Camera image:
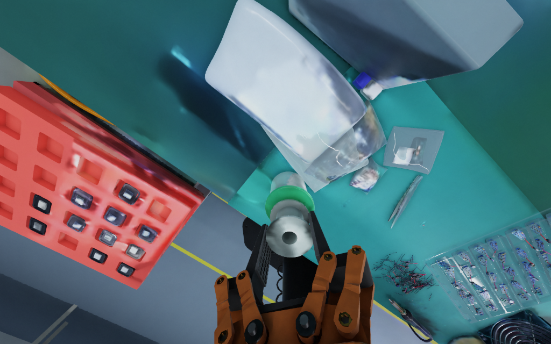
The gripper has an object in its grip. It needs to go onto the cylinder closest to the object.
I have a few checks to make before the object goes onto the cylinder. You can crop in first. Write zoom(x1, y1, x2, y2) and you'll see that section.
zoom(230, 170, 330, 270)
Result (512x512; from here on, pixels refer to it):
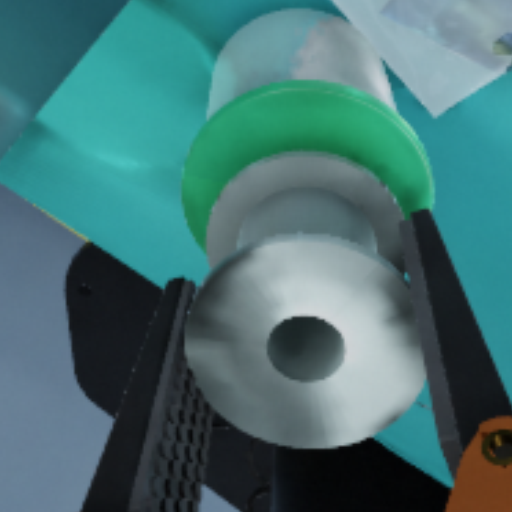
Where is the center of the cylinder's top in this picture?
(306, 200)
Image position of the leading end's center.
(306, 241)
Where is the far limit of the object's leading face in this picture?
(308, 326)
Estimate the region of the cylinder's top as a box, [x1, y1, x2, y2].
[181, 87, 434, 300]
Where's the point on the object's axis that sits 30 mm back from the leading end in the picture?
(306, 318)
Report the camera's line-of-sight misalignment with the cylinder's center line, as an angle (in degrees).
35°
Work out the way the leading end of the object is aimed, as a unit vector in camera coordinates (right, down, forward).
[0.09, -0.28, 0.96]
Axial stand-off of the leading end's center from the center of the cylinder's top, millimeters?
10.0 mm
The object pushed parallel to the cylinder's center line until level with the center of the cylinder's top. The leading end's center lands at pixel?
(305, 217)
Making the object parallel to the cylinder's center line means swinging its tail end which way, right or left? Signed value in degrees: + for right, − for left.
+1
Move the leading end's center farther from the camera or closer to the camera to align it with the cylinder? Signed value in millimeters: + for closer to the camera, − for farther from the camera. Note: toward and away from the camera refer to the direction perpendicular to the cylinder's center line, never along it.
+5.3
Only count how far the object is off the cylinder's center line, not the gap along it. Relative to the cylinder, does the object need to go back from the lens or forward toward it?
Forward toward the lens, 5.3 mm.
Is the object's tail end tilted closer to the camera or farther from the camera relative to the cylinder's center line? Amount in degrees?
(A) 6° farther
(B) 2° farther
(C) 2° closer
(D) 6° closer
D
